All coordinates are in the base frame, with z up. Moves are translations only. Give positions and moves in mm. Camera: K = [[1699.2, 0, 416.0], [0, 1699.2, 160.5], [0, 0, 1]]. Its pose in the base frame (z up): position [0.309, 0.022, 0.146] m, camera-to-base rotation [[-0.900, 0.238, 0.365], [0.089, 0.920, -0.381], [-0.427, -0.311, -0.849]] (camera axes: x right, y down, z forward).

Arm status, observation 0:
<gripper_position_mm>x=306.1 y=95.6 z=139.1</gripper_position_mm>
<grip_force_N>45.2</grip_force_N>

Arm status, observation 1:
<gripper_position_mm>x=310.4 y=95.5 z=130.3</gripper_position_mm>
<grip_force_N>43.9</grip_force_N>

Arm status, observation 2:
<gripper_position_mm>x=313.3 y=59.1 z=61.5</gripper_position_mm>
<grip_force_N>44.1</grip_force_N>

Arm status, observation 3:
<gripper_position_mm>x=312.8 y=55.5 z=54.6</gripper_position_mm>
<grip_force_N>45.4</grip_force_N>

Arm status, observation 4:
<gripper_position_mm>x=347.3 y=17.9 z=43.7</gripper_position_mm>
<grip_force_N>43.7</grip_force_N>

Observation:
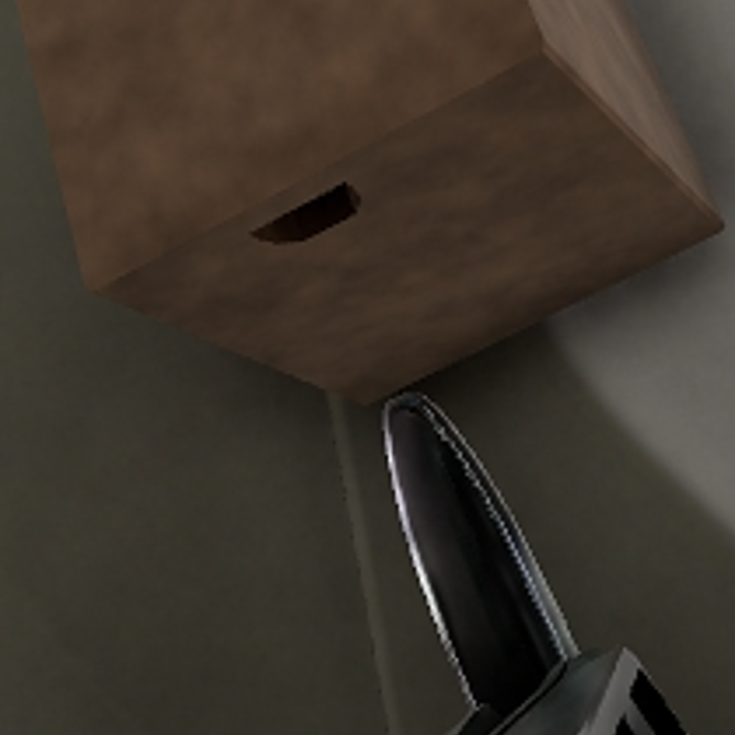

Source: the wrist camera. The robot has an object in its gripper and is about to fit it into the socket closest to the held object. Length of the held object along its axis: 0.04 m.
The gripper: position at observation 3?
x=312.8 y=55.5 z=54.6
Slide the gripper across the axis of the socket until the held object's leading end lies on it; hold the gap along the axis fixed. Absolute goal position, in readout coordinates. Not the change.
x=352.6 y=19.2 z=36.4
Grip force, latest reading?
43.7 N
